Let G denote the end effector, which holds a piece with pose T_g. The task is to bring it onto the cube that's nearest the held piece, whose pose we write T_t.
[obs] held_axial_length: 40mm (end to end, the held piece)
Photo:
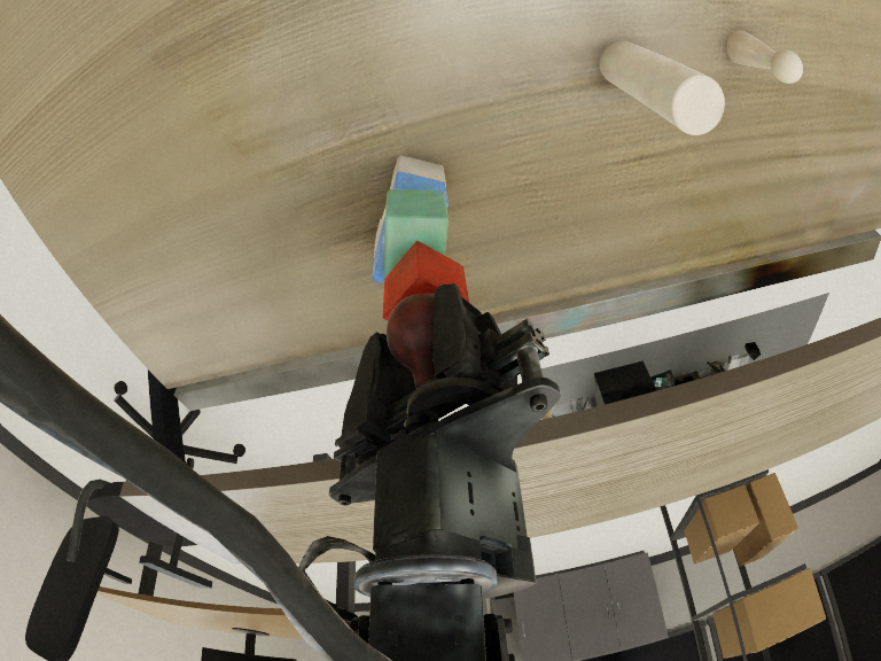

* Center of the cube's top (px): (425, 312)
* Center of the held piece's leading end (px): (424, 317)
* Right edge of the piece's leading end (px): (458, 316)
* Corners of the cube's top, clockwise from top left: (416, 276), (470, 304), (432, 343), (380, 319)
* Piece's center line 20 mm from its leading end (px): (425, 351)
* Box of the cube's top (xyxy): [380, 276, 470, 343]
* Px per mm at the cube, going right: 2.3
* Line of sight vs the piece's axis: 43 degrees
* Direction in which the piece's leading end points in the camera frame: [-0.05, -0.70, 0.71]
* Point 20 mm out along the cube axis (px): (426, 344)
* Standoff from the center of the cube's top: 5.5 mm
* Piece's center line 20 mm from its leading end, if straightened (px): (426, 351)
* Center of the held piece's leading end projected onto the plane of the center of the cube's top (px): (424, 309)
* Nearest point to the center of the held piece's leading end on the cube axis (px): (425, 320)
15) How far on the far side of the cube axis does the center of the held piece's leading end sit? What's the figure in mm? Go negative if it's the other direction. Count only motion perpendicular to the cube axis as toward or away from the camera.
-1.7
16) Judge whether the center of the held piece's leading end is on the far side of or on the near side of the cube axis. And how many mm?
Near side, 1.7 mm
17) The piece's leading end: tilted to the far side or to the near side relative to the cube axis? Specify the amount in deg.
0 degrees
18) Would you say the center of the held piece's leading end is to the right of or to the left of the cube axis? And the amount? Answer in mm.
Left, 0.4 mm
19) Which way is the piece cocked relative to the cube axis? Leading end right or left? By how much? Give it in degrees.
0 degrees
